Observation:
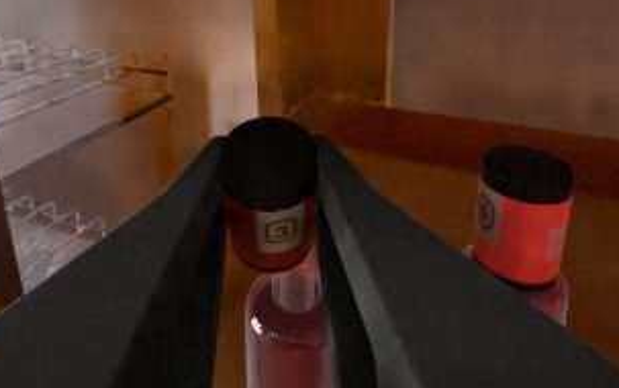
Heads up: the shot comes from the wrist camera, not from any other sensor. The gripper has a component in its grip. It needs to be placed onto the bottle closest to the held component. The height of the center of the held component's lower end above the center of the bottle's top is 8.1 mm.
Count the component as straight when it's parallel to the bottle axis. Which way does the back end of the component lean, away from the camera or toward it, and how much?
Toward the camera, 23 degrees.
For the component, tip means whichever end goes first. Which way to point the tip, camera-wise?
Toward the camera.
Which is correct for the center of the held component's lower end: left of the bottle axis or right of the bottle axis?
left
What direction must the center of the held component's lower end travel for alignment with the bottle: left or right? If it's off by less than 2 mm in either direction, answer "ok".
right
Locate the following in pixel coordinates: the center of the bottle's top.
[296, 257]
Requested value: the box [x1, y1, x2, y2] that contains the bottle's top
[271, 240, 321, 275]
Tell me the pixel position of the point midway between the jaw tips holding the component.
[270, 155]
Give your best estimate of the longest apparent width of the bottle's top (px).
50 px
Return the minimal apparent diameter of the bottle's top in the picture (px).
35 px
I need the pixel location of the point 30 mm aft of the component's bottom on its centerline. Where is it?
[269, 157]
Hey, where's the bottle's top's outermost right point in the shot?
[321, 256]
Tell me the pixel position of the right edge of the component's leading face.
[313, 231]
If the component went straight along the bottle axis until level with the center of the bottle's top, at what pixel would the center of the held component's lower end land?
[272, 258]
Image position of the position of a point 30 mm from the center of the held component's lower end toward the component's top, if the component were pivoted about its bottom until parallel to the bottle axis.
[268, 124]
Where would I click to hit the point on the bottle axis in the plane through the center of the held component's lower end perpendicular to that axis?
[295, 230]
